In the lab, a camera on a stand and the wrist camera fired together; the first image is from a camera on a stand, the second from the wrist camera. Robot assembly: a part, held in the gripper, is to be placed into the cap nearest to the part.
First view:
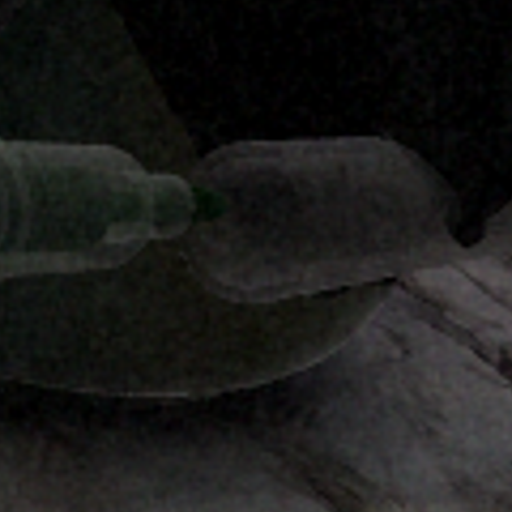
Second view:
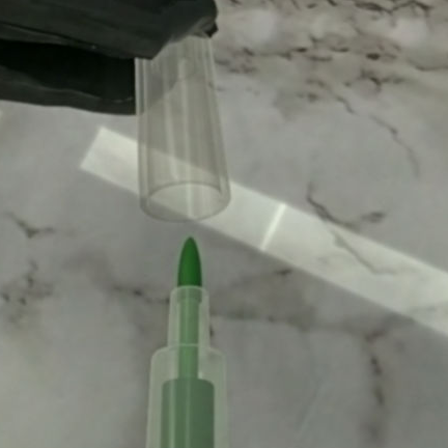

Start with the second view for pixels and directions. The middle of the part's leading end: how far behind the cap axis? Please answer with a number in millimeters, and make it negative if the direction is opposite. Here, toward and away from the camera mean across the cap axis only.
-2.2
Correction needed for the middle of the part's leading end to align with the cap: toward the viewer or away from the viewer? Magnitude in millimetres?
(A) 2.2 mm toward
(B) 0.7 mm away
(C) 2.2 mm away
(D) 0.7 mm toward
C
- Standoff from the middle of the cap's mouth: 5.4 mm
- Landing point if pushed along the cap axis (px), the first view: (267, 199)
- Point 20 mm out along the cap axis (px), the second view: (199, 377)
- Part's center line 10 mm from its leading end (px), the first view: (135, 206)
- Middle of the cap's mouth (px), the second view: (185, 202)
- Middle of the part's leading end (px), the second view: (190, 236)
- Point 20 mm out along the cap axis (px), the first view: (84, 244)
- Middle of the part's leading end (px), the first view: (226, 204)
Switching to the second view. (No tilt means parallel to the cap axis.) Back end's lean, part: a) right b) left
b
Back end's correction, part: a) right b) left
a
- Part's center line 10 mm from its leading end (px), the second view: (189, 326)
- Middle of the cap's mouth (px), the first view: (245, 223)
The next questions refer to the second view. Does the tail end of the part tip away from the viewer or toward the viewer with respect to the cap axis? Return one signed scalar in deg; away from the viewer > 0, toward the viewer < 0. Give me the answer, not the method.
1
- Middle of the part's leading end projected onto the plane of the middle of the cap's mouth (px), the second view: (186, 192)
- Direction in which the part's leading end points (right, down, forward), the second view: [0.00, -0.84, 0.54]
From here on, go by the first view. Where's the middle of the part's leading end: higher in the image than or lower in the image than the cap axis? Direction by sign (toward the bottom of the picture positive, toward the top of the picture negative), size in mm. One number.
-1.3
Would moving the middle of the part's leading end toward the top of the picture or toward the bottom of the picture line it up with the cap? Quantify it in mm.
1.3 mm down
